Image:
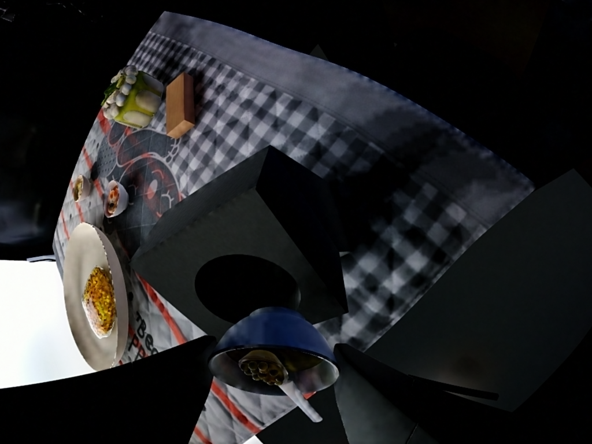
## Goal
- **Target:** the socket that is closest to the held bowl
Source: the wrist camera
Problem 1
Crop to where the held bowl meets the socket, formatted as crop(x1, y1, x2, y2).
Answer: crop(140, 114, 470, 444)
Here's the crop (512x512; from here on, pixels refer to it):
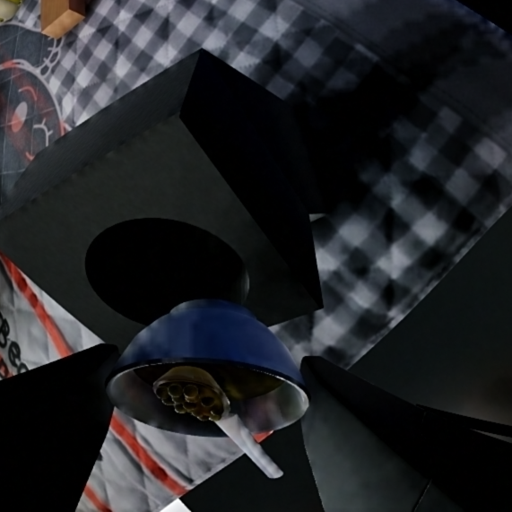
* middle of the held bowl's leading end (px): (212, 325)
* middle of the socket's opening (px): (165, 281)
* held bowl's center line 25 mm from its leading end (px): (205, 428)
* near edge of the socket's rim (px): (170, 219)
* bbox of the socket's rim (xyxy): [85, 217, 249, 330]
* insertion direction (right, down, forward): [0.02, -0.55, 0.84]
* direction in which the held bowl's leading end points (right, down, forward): [0.02, -0.59, 0.80]

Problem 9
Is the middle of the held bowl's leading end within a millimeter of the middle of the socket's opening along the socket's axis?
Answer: no
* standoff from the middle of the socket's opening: 12.7 mm
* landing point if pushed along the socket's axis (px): (215, 283)

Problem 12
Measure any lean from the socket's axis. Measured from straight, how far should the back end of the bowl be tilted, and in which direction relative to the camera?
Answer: 3°, toward the camera

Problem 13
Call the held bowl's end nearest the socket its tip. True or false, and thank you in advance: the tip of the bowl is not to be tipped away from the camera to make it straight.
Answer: False

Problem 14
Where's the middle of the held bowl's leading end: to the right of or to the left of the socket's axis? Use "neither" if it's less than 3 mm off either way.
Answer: right

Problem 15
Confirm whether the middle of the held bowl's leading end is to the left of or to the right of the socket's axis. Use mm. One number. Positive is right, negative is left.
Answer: 12.4
